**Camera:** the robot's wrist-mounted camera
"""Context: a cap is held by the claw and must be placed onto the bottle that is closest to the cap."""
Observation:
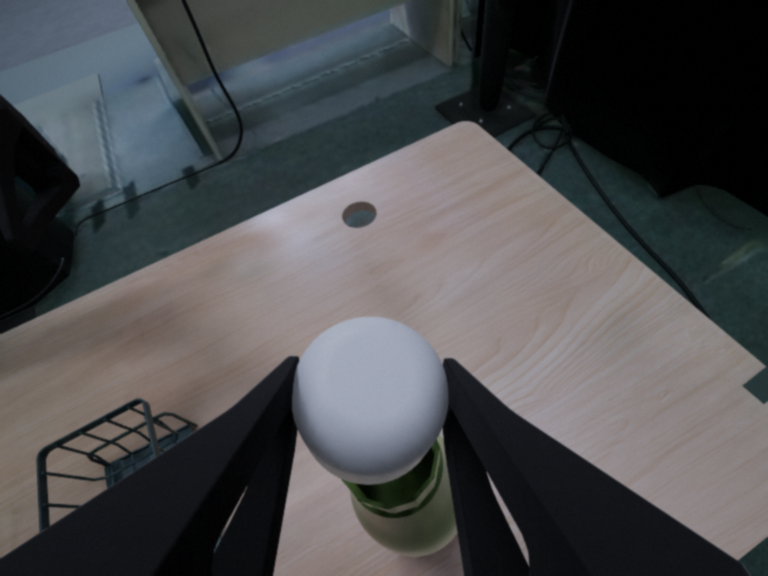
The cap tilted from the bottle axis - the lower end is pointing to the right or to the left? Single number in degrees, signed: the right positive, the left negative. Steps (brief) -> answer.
Lower end at (369, 409)
30 mm back along its center line: (372, 377)
If it were straight, that would be at (352, 376)
The difference has a component of 19.8 px to the right
At about 3.9 px/mm, that's 19.8 / 3.9 = 5.1 mm
Its top leans asin(5.1 / 30) = 10° that way, so its lower end points to the left
So: -10
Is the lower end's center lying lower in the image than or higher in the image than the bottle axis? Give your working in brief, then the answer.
Lower end at (369, 409), bottle at (386, 449)
Gap along the axis ≈ 26.8 mm
Pushed straight on, it lands at (379, 428)
Its miss has a component of 21.2 px toward the top of the picture
Scale that way ≈ 2.85 px/mm
Offset = 21.2 / 2.85 = 7.4 mm
So: Higher
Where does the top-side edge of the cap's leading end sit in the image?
(370, 345)
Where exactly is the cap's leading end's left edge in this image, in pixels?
(300, 408)
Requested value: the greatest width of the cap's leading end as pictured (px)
139 px
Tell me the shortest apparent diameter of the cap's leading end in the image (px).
137 px
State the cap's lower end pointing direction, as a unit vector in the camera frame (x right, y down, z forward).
[-0.06, 0.52, 0.85]
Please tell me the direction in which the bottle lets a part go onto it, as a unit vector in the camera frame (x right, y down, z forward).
[0.11, 0.53, 0.84]
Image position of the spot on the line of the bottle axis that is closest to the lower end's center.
(377, 433)
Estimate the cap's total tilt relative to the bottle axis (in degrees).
10 degrees
